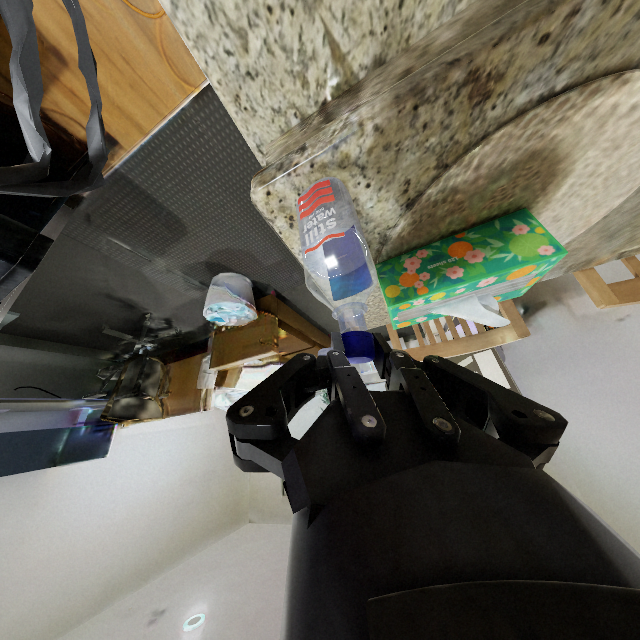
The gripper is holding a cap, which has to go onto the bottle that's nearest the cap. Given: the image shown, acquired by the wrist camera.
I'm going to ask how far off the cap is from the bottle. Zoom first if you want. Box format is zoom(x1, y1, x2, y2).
zoom(300, 290, 400, 390)
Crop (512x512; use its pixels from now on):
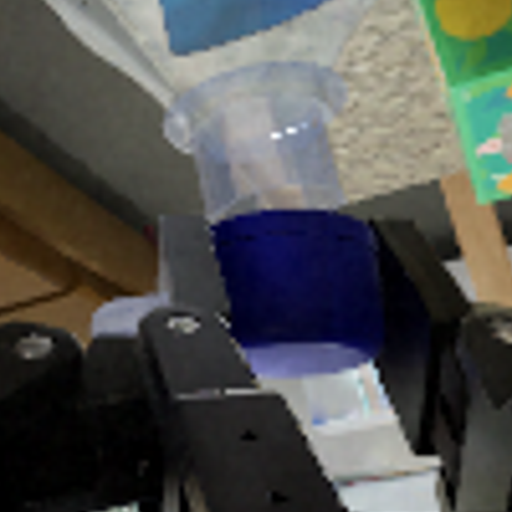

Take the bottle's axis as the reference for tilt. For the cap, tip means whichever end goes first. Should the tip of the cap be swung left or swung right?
It should be swung left.

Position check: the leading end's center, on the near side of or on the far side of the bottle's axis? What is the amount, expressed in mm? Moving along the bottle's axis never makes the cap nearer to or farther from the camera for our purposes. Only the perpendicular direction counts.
Can't tell exactly from this view: probably between 0.0 mm and 11.0 mm to the far side. A closer look or another angle would help.
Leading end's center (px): [285, 240]
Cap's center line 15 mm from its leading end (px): [290, 327]
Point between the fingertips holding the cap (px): [279, 275]
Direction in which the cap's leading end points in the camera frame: [0.02, -0.90, 0.43]
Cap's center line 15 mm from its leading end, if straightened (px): [305, 326]
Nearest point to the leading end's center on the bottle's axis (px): [283, 235]
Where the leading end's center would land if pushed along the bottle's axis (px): [279, 215]
